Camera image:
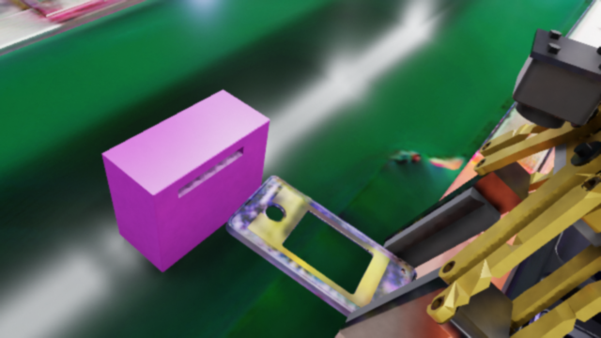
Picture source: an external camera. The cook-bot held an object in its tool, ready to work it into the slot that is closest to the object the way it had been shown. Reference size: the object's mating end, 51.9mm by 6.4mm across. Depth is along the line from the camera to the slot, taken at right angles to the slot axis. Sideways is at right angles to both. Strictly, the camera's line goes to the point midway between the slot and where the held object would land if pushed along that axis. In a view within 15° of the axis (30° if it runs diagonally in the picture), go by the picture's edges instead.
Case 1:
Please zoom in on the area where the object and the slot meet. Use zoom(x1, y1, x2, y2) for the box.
zoom(130, 48, 420, 338)
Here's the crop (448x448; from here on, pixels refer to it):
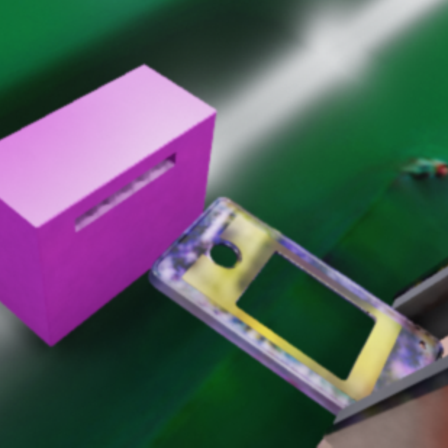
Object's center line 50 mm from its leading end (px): (297, 309)
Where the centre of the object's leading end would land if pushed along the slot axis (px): (127, 191)
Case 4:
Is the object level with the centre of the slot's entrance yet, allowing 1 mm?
No
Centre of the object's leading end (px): (185, 233)
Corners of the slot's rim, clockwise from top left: (74, 219), (176, 151), (175, 165), (75, 233)
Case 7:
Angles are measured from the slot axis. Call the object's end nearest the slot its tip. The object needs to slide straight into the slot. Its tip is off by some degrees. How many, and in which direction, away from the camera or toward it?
12.4 degrees, toward the camera.
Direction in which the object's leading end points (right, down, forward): [-0.83, -0.54, 0.14]
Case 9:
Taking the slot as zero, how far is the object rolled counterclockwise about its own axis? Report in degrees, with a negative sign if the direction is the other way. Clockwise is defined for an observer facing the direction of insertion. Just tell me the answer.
-6.5
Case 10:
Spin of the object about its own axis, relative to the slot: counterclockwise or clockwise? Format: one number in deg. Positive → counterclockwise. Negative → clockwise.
-6.5
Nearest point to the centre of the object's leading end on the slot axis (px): (185, 232)
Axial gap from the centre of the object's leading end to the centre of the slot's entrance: 30.1 mm
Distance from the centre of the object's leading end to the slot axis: 0.5 mm
